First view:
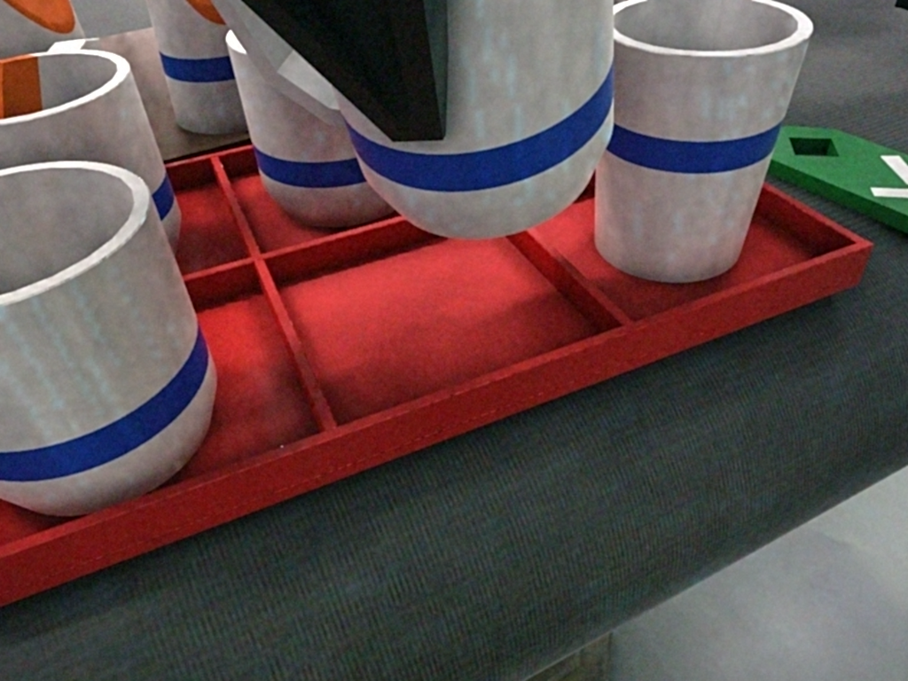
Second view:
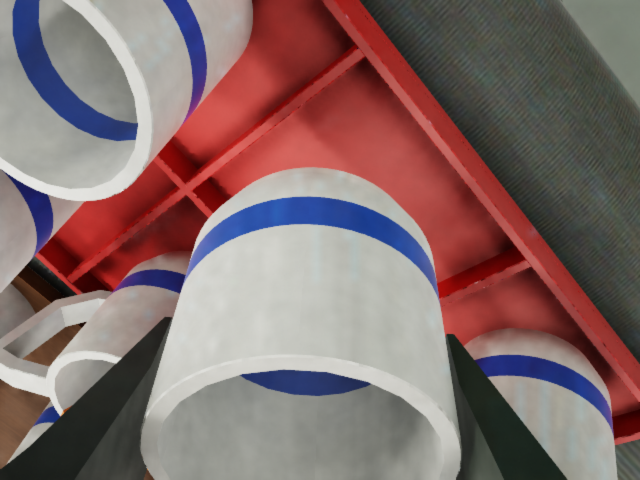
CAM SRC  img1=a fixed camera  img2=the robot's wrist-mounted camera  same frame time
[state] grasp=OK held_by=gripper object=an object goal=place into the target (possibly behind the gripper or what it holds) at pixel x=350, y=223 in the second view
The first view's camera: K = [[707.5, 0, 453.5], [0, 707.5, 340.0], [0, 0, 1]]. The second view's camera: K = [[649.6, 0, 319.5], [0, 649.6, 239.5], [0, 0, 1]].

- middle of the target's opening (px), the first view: [428, 289]
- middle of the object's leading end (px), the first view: [488, 163]
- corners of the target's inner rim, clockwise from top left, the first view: [262, 258], [491, 195], [625, 325], [337, 427]
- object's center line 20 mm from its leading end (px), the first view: [475, 88]
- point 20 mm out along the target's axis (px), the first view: [422, 226]
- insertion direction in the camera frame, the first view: [0.06, 0.76, 0.65]
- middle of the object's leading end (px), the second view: [314, 250]
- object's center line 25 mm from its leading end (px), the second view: [309, 325]
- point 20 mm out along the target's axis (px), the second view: [332, 261]
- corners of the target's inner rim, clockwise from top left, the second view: [190, 190], [365, 55], [527, 260], [338, 345]
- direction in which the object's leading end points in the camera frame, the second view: [0.04, -0.63, 0.78]
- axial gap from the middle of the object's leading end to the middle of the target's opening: 0.0393 m
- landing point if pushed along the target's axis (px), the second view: [353, 172]
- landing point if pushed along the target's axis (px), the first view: [492, 300]
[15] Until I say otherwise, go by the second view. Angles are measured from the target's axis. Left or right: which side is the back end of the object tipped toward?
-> Right
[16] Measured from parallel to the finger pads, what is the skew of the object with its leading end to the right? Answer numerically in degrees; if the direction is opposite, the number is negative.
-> 0
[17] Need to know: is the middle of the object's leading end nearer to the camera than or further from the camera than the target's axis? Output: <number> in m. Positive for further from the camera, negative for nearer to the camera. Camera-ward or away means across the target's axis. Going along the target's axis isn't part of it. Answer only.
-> -0.0172
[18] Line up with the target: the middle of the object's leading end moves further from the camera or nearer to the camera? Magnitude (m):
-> 0.0172 m further
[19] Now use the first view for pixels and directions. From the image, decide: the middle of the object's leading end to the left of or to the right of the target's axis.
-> right
